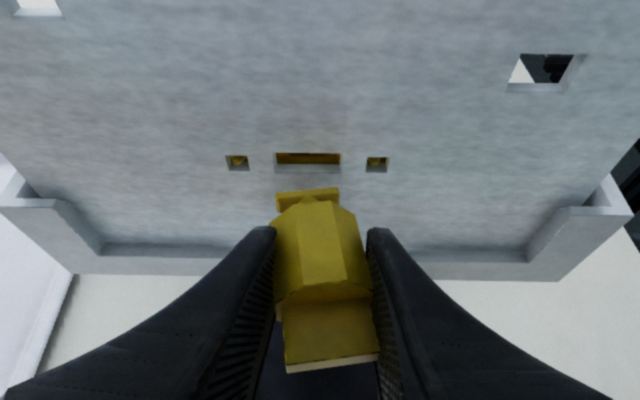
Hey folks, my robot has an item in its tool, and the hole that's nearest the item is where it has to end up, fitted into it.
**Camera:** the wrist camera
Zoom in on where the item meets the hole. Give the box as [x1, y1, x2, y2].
[150, 80, 470, 400]
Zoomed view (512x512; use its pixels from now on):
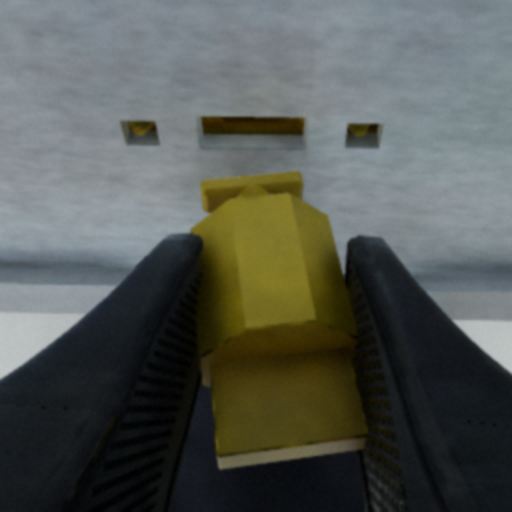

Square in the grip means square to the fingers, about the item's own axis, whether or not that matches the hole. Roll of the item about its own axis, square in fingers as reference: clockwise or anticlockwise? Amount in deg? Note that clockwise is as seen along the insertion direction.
1° clockwise

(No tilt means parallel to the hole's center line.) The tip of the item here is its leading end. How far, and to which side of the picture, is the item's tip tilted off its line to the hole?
9° to the left

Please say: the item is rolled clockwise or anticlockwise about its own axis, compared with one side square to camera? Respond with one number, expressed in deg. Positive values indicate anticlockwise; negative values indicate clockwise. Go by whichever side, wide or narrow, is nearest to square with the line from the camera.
-5

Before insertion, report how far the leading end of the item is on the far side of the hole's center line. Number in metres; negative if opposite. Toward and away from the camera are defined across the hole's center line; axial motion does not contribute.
0.004

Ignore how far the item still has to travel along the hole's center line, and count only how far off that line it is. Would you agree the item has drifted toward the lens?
No

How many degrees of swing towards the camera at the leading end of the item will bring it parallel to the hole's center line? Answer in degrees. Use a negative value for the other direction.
2

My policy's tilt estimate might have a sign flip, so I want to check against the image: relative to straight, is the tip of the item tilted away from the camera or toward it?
The tip is tilted away from the camera.
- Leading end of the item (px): (250, 183)
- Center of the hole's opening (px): (251, 134)
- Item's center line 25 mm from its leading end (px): (267, 290)
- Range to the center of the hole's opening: 12.7 cm
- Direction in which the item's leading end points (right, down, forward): [-0.14, -0.75, 0.64]
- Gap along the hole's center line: 0.010 m
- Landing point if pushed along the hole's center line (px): (252, 147)
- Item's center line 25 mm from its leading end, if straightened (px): (245, 293)
